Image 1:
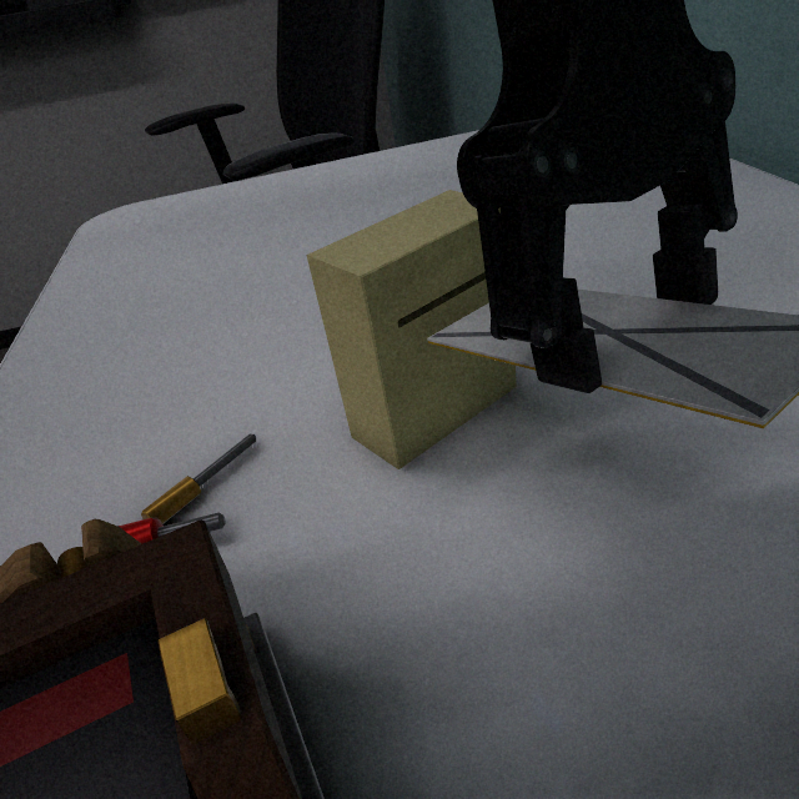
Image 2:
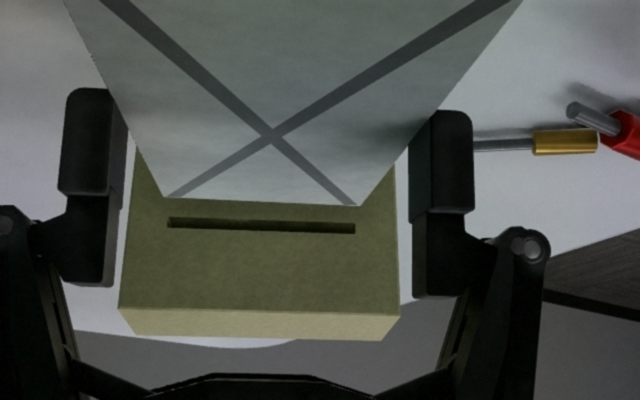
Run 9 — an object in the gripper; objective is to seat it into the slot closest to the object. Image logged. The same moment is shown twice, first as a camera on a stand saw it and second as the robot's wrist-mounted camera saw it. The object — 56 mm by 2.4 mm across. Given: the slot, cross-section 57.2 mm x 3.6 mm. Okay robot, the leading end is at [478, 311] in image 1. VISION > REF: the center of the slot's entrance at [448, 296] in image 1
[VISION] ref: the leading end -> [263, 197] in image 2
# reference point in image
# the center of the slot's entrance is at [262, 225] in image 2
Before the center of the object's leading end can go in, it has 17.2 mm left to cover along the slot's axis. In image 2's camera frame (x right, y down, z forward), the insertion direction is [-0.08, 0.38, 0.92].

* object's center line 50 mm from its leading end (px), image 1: [577, 329]
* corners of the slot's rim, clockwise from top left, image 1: [397, 320], [493, 266], [494, 274], [398, 328]
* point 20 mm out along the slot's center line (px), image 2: [263, 200]
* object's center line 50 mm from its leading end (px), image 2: [269, 148]
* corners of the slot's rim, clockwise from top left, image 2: [167, 216], [355, 223], [355, 234], [166, 227]
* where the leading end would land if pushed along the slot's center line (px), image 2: [262, 219]
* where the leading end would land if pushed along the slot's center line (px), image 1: [448, 300]
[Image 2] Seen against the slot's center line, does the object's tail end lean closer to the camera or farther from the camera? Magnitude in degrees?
closer, 11°
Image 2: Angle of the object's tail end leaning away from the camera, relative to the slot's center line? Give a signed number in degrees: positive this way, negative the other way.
-11
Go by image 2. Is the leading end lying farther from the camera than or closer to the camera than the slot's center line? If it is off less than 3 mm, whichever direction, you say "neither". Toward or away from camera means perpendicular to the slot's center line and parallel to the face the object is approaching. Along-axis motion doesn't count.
neither
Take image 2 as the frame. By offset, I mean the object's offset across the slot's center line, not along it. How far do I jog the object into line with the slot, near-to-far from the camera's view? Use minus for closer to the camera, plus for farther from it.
-2 mm
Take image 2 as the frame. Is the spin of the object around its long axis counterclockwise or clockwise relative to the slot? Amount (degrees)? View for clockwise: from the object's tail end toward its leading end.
0°
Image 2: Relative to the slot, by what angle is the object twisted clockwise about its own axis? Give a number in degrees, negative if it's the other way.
0
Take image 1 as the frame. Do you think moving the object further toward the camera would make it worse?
No
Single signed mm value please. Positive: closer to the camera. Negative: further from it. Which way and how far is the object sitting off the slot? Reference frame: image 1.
-1
